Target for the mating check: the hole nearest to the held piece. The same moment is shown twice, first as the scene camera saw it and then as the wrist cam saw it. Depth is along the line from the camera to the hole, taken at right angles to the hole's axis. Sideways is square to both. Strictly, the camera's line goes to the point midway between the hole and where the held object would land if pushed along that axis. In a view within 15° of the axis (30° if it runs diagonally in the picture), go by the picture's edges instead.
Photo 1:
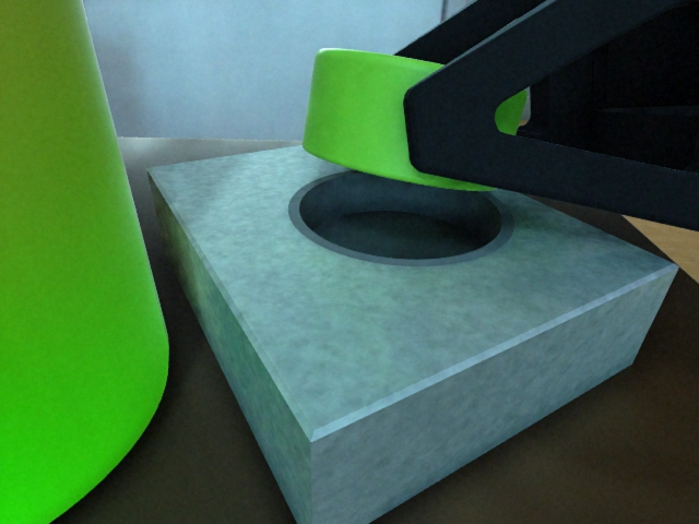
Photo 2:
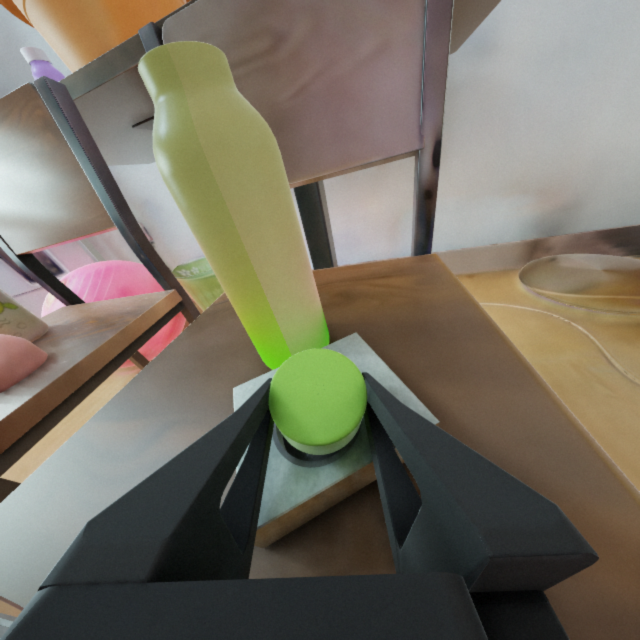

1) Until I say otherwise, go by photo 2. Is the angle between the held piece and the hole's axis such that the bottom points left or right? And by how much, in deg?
left, 5 deg
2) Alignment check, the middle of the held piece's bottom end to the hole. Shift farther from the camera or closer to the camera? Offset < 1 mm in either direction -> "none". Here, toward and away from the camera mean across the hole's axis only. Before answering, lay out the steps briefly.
Photo 2: bottom at (319,404), hole at (315,413)
Photo 1: bottom at (399,165), hole at (399,207)
Let g be the gap along the axis, d the offset away from photo 2's camera, and s the offset to the right in photo 2
s ≈ 3.7 mm
In photo 2 it looks 3.1 mm out along the axis: 0.52 g + 0.86 d - 0.02 s = 3.1
In photo 1 it looks 10.0 mm out along the axis: 0.91 g - 0.26 d + 0.33 s = 10.0
Solving: g = 9.1 mm, d = -1.8 mm
Answer: farther
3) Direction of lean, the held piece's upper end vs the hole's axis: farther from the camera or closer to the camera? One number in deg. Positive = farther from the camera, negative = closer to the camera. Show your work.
Bottom at (319,404)
20 mm back along its center line: (317,390)
If it were straight, that would be at (310,383)
The difference has a component of 7.7 px closer to the camera
At about 1.66 px/mm, that's 7.7 / 1.66 = 4.6 mm
Its upper end leans asin(4.6 / 20) = 13° that way, so its bottom points farther from the camera
Answer: -13
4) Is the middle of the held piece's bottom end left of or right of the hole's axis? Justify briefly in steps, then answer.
Bottom at (319,404), hole at (315,413)
Gap along the axis ≈ 9.2 mm
Pushed straight in, it lands at (322,413)
Its miss has a component of 6.4 px right
Scale that way ≈ 1.72 px/mm
Offset = 6.4 / 1.72 = 3.7 mm
Answer: right
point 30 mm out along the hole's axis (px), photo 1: (411,78)
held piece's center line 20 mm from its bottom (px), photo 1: (418,79)
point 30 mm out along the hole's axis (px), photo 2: (302,383)
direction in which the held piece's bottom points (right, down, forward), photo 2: [0.04, 0.67, 0.74]
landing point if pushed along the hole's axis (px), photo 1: (396,200)
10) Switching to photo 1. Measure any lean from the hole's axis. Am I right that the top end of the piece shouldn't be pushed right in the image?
Yes
